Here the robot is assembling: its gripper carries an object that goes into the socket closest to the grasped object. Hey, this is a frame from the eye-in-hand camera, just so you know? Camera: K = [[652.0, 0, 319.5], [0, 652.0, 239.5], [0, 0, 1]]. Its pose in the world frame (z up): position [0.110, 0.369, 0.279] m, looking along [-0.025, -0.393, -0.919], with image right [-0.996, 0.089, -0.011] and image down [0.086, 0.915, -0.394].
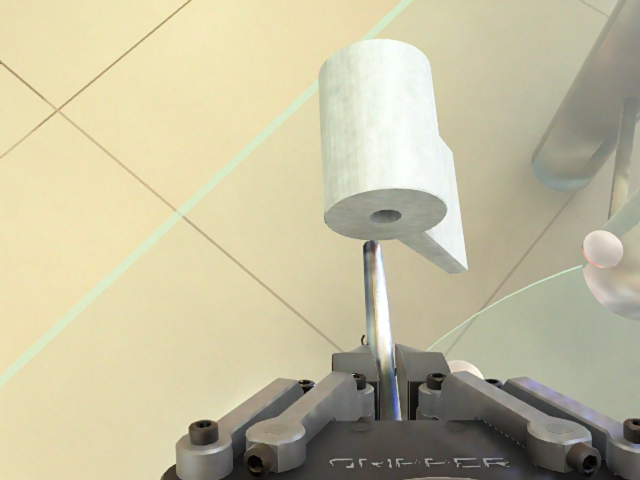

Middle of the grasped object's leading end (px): (371, 241)
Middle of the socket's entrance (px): (385, 216)
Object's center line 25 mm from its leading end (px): (376, 306)
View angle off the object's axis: 67°
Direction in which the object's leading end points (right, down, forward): [-0.04, -0.92, 0.39]
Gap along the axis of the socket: 5.6 mm
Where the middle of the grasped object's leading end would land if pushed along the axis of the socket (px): (370, 228)
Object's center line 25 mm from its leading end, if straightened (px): (376, 306)
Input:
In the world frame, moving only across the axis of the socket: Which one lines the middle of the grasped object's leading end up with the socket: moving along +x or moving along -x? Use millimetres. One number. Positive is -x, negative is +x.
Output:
4.8
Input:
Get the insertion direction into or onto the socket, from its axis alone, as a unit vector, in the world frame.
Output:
[-0.05, -1.00, 0.00]
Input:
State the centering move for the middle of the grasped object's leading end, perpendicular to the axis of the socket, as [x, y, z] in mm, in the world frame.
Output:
[-4.8, 0.3, 9.8]
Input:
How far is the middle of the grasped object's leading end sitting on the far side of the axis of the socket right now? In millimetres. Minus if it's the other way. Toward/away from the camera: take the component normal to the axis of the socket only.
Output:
9.3
